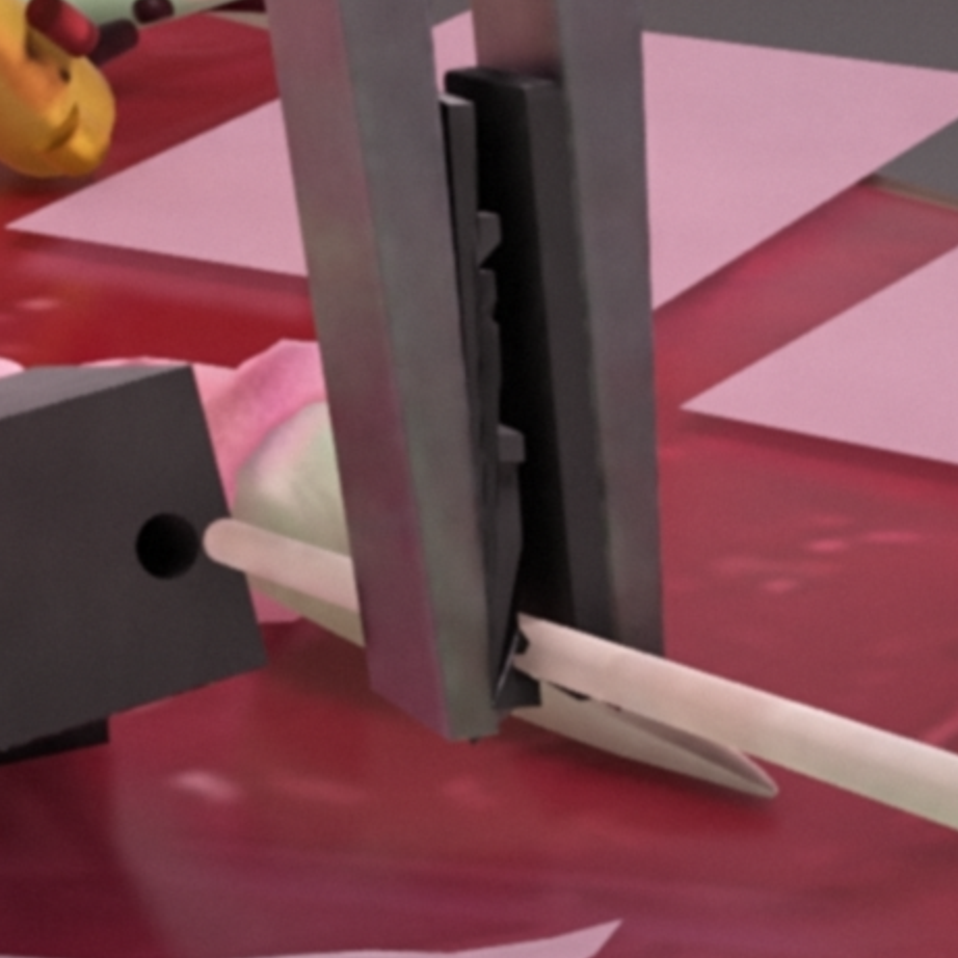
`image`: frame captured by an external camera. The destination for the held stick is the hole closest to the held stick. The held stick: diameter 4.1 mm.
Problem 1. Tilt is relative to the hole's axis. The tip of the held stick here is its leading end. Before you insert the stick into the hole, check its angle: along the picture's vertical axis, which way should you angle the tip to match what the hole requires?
Down

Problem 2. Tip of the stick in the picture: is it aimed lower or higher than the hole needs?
higher

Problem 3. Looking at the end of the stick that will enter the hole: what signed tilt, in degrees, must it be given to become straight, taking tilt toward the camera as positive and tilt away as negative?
5°

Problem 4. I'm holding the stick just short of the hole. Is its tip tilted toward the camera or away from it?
Away from the camera.

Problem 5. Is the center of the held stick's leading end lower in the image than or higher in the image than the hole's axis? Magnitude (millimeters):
Higher, 1 mm

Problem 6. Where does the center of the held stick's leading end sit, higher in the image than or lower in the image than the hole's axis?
Higher

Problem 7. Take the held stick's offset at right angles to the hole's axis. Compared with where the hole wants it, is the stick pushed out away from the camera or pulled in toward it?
Pulled in

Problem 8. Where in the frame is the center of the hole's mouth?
(167, 546)

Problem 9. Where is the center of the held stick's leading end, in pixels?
(224, 540)

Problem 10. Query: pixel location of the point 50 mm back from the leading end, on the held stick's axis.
(382, 594)

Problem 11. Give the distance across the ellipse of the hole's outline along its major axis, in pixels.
67 px

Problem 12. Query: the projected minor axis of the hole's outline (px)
63 px

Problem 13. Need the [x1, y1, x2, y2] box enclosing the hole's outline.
[135, 512, 198, 579]

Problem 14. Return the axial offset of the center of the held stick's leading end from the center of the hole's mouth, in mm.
20 mm

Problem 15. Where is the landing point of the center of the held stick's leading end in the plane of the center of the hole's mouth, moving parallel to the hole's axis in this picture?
(152, 534)
